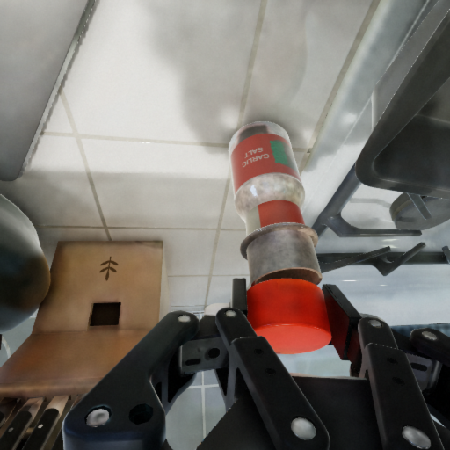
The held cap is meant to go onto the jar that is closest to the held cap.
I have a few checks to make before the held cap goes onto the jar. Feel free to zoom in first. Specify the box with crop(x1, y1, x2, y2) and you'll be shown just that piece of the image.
crop(230, 240, 380, 390)
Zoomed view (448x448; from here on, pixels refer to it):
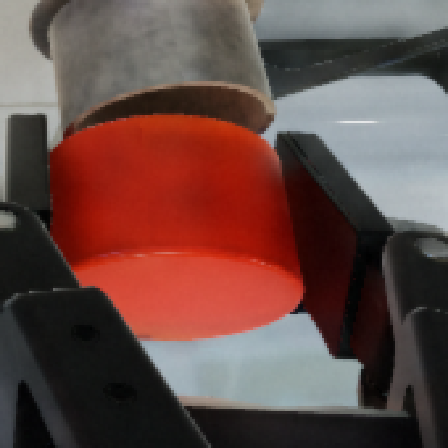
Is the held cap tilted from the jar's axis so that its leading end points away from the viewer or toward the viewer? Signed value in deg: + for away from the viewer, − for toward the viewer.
6
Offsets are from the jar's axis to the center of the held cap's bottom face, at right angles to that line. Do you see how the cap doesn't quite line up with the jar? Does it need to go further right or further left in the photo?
It needs to go further right.
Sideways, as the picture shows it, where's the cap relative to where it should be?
Too far left
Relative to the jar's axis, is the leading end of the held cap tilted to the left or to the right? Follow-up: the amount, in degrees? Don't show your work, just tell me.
right, 5°
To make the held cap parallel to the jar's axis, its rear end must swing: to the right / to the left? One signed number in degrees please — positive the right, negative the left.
5
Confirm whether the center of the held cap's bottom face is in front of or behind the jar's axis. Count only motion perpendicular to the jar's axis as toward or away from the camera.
behind
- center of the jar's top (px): [168, 129]
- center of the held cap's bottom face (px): [158, 172]
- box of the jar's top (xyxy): [62, 81, 275, 169]
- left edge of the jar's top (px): [63, 146]
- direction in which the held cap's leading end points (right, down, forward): [0.04, -0.77, 0.64]
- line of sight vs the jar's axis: 68°
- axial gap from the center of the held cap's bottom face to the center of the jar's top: 4.7 mm
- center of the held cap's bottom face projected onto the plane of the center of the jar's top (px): [153, 148]
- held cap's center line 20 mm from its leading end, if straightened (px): [179, 284]
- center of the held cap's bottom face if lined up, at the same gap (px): [173, 154]
